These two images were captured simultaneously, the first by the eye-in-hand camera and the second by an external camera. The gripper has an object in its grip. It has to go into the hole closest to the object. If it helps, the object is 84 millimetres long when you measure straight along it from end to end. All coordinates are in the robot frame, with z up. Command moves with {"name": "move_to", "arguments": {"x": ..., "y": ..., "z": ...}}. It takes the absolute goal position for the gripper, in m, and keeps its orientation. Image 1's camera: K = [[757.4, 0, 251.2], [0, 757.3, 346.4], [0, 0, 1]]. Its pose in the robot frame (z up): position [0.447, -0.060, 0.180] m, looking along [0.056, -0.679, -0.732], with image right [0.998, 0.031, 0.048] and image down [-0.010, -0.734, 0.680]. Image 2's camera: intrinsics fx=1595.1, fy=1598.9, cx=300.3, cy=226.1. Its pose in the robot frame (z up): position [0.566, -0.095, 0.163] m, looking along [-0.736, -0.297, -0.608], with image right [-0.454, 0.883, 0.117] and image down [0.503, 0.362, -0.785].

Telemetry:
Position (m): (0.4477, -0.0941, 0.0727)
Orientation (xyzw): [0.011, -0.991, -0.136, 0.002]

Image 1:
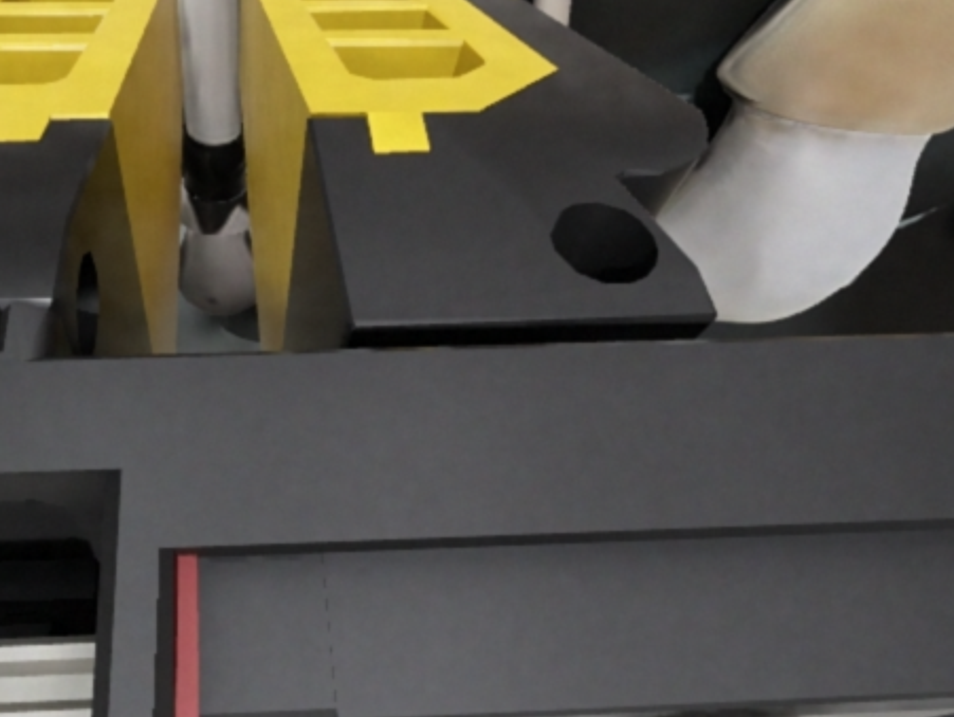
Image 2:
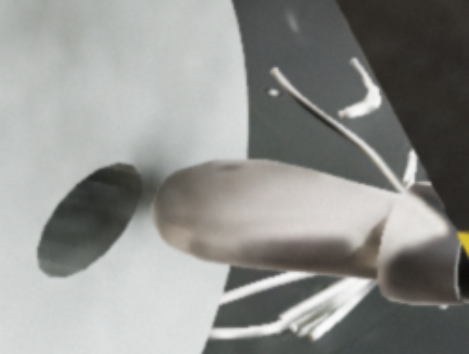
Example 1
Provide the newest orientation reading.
[0.011, -0.991, -0.136, 0.002]
